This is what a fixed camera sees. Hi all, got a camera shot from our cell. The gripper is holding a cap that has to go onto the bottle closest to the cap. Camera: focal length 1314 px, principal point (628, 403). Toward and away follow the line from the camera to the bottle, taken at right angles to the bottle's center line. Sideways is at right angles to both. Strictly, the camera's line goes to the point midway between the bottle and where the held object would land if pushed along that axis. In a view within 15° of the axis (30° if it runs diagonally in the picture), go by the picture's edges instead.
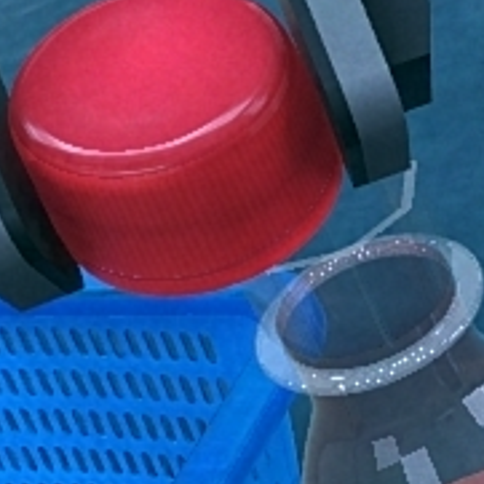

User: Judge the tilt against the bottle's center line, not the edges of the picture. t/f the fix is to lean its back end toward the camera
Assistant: false
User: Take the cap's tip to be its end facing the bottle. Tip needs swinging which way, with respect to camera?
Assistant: Toward the camera.
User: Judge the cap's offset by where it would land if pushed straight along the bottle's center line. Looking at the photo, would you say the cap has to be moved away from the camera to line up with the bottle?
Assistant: Yes
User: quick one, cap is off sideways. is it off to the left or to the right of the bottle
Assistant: to the left
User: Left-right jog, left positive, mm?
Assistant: -11.2 mm
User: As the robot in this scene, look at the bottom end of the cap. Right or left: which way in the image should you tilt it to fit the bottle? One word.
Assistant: right
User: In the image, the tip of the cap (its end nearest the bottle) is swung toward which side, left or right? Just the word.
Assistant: left
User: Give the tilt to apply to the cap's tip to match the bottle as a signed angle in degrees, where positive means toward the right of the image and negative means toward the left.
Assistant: +2°
